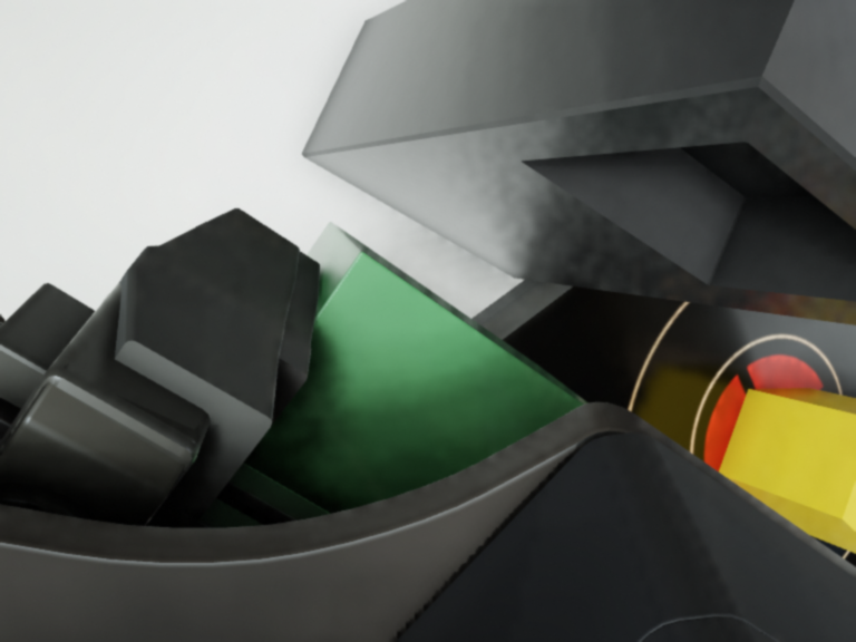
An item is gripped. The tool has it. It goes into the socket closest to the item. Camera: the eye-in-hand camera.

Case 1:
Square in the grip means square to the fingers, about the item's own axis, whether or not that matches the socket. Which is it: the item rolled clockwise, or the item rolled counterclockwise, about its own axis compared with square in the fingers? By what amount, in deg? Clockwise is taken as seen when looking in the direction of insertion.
0°
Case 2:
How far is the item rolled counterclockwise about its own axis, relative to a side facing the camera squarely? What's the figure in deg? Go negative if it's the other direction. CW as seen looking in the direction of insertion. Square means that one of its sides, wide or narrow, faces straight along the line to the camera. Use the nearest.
-18
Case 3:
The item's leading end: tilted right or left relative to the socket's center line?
right
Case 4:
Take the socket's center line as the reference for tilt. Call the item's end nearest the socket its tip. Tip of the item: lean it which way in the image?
Left
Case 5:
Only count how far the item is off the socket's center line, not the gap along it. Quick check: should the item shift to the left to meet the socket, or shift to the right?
It should shift to the right.
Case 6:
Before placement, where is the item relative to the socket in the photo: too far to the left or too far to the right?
It's too far to the left.
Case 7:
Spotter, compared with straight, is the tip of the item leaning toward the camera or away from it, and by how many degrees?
Toward the camera, 6°
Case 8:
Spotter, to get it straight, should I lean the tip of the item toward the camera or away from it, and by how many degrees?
Away from the camera, 6°
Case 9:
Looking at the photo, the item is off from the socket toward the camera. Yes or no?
Yes
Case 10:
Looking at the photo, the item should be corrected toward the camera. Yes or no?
No
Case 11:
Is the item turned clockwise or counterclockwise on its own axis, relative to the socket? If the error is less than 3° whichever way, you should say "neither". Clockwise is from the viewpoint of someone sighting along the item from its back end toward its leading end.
counterclockwise
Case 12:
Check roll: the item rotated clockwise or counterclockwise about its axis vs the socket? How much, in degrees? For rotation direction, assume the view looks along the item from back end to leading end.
12° counterclockwise
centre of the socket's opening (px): [722, 231]
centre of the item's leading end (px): [469, 320]
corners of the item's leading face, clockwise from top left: [329, 220], [538, 365], [648, 447], [361, 250]
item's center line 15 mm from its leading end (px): [399, 420]
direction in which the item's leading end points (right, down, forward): [0.57, -0.82, -0.05]
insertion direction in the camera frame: [0.41, -0.91, 0.09]
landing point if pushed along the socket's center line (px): [549, 142]
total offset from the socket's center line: 0.0254 m
